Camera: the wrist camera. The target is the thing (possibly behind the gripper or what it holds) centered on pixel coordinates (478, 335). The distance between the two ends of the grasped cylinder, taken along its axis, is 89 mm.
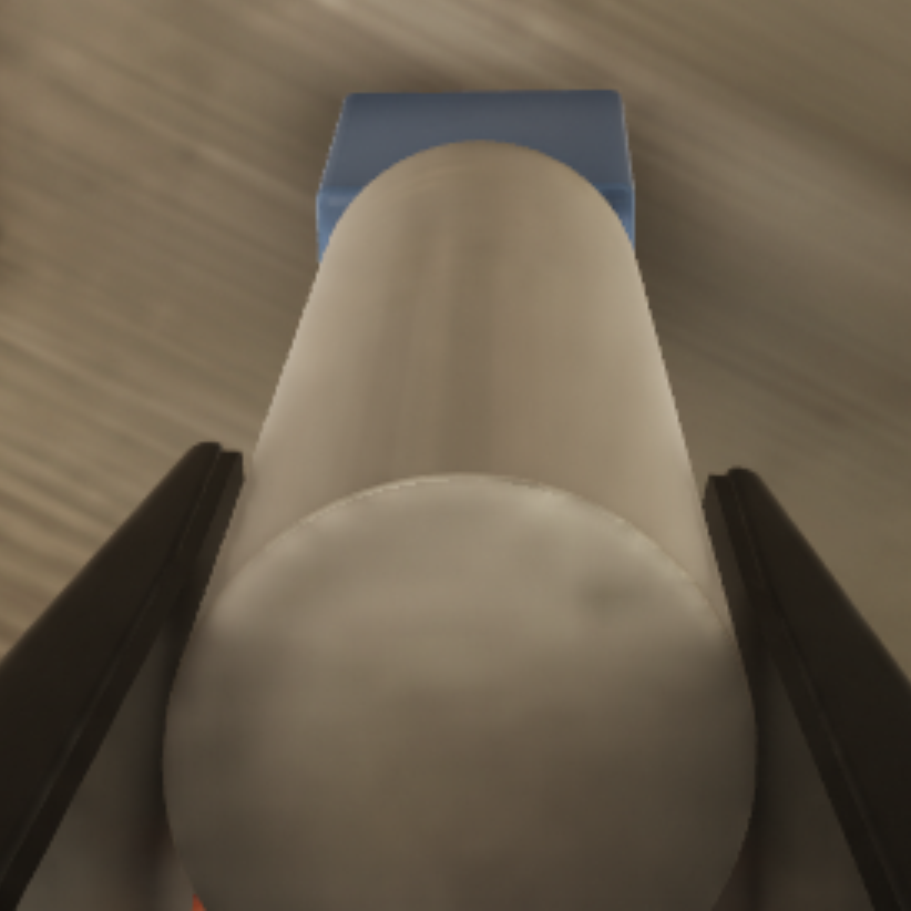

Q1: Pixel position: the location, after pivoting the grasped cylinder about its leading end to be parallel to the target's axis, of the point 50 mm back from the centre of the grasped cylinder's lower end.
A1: (462, 599)

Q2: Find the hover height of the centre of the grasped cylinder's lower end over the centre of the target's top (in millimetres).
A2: 4.1 mm

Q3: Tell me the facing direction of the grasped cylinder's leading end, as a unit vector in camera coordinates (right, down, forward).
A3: [-0.04, -0.09, 0.99]

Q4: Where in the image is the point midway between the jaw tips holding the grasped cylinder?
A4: (455, 496)

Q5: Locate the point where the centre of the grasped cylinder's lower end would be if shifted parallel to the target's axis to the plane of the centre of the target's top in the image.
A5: (480, 281)

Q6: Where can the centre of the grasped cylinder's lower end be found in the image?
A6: (479, 299)

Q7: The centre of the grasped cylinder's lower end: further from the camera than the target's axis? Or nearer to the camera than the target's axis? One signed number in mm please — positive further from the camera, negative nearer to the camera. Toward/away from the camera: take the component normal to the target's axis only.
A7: -5.5

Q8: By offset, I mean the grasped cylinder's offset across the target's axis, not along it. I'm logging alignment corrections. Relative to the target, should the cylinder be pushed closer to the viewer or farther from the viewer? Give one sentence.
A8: It should be pushed farther from the viewer.

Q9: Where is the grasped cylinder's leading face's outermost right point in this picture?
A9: (640, 306)

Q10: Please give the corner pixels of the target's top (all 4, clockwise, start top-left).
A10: (314, 191), (636, 187), (635, 474), (325, 479)

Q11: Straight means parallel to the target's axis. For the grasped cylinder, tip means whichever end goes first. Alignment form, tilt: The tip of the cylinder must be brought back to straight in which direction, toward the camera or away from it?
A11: The tip must be brought back 9° toward the camera.

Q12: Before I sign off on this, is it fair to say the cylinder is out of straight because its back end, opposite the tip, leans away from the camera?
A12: No

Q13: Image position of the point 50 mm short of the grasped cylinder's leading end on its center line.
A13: (472, 491)

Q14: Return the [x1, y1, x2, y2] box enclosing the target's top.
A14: [314, 187, 636, 479]
